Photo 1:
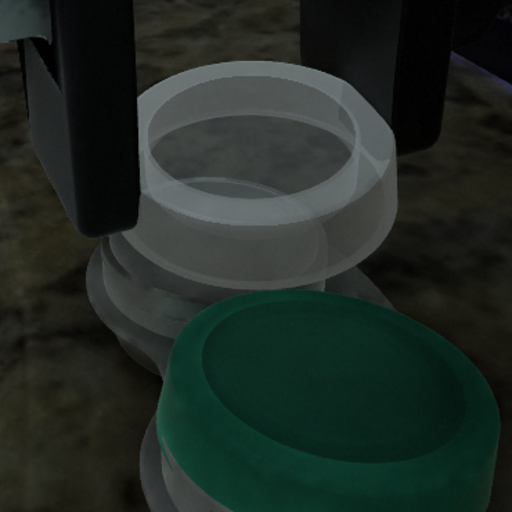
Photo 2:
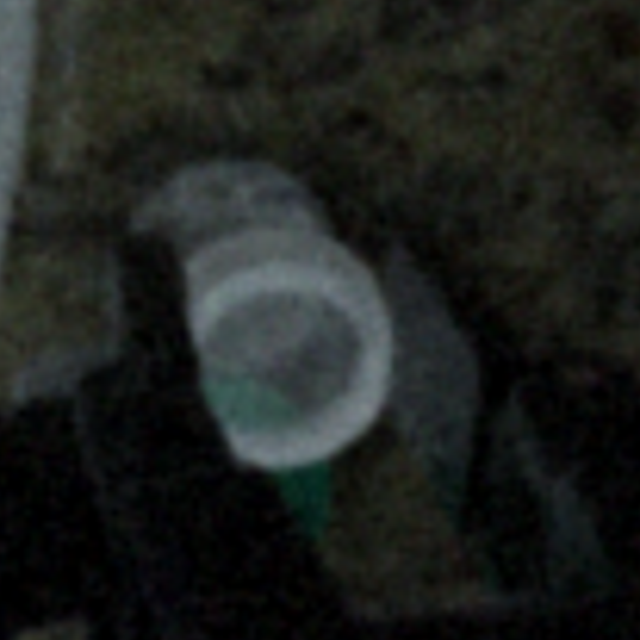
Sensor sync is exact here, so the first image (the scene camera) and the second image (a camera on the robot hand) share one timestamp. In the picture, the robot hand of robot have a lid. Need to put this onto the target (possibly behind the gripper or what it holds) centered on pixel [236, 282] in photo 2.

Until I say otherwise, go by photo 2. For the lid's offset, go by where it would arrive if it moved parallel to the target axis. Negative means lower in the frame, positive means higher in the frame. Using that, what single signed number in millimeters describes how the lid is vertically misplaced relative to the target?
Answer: -4.8 mm

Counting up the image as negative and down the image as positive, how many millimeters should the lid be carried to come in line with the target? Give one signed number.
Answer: -4.8 mm

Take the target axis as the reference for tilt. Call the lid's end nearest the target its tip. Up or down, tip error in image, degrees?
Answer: Up 6.5°

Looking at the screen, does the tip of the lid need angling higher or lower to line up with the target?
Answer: Lower

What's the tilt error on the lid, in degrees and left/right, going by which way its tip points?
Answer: 3.7° right

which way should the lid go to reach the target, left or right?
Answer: left
